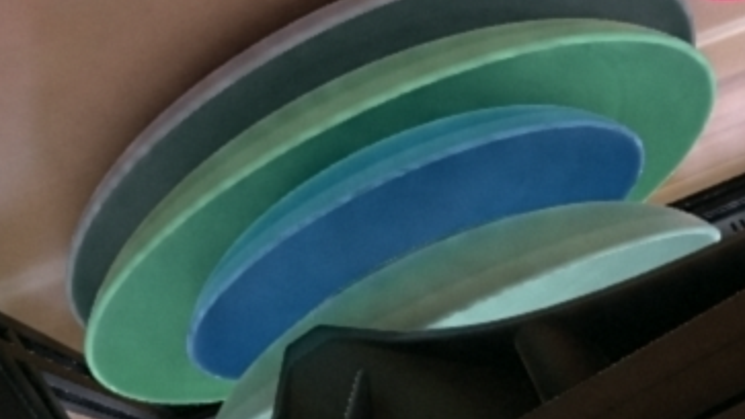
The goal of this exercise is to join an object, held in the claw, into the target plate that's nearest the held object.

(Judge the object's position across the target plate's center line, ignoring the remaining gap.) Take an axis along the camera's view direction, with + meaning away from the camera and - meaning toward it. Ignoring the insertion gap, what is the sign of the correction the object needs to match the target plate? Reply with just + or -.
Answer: +
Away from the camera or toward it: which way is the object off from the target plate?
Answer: toward
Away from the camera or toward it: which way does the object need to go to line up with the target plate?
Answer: away
